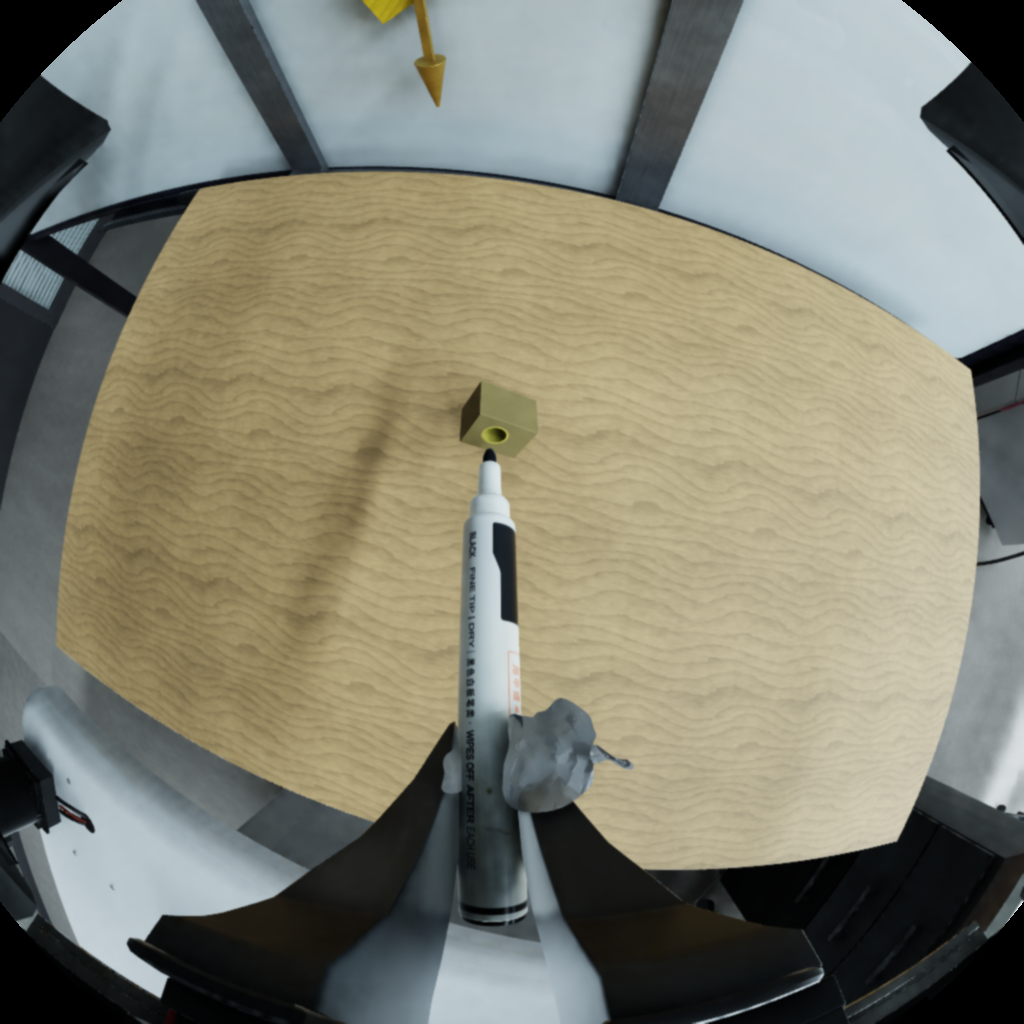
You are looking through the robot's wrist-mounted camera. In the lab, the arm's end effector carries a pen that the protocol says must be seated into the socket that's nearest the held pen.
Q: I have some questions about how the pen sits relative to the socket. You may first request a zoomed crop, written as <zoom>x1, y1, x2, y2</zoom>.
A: <zoom>420, 410, 550, 540</zoom>
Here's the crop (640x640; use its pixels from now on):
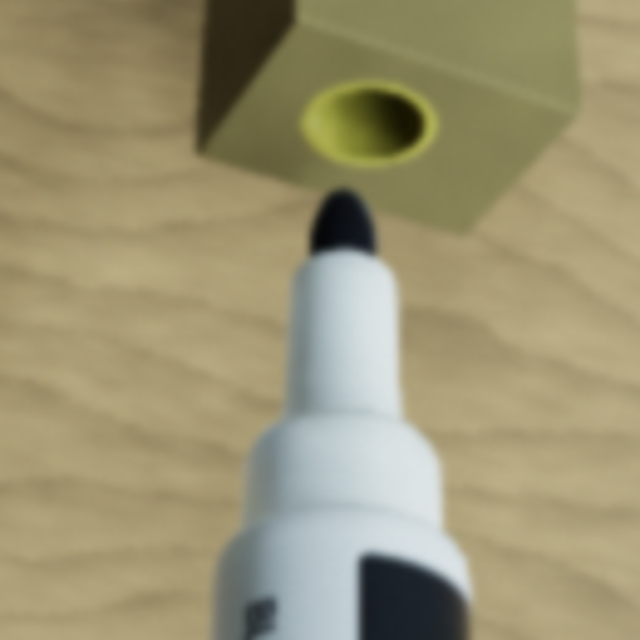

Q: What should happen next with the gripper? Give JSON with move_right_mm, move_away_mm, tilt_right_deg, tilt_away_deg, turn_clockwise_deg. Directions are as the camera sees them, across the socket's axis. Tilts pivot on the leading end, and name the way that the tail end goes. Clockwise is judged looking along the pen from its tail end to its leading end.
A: {"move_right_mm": 1.6, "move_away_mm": 0.3, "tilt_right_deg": 0, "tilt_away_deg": 3, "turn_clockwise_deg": 0}

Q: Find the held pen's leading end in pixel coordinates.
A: (343, 193)

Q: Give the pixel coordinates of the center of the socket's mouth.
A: (369, 124)

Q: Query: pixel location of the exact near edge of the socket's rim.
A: (370, 88)

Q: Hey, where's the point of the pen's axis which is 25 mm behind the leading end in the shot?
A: (340, 527)

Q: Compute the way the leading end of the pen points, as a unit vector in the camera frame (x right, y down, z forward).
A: [-0.02, -0.85, 0.53]

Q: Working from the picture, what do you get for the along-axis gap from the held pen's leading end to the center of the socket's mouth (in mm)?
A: 5.9 mm

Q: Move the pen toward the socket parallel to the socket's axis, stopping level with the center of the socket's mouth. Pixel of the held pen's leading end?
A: (345, 122)

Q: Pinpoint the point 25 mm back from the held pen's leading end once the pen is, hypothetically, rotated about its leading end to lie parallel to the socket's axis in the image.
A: (337, 539)

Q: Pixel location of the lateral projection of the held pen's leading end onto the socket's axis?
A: (368, 196)
